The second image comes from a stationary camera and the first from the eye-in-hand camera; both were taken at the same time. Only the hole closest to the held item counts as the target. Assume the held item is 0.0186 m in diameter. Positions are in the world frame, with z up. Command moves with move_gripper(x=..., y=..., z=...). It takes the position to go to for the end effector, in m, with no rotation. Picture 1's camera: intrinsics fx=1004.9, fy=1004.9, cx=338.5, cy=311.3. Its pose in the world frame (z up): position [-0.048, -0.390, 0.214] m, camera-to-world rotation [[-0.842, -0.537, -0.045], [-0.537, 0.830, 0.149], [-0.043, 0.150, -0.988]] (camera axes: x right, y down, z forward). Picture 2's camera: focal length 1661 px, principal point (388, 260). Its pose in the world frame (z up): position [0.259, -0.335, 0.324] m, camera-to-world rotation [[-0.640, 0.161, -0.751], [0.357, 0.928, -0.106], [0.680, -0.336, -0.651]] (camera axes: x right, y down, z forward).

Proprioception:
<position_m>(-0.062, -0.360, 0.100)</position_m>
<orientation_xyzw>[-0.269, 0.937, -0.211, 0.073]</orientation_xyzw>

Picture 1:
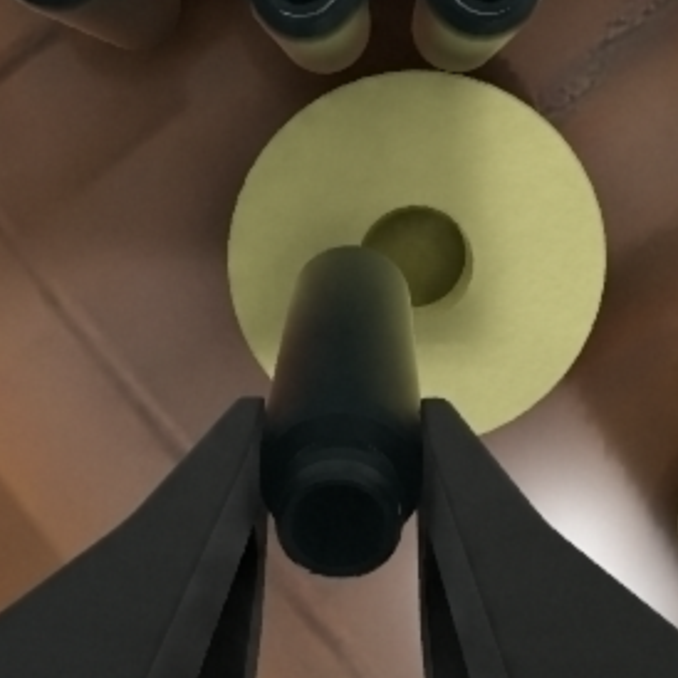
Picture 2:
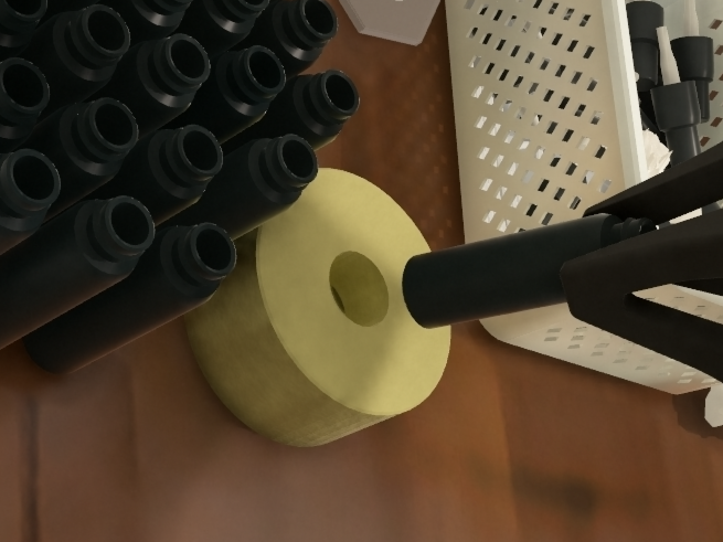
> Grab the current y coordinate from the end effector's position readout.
-0.360 m
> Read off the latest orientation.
[-0.269, 0.937, -0.211, 0.073]
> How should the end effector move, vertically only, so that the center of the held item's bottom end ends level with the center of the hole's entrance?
move_gripper(x=-0.062, y=-0.360, z=0.074)
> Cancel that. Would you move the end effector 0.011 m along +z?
move_gripper(x=-0.062, y=-0.360, z=0.111)
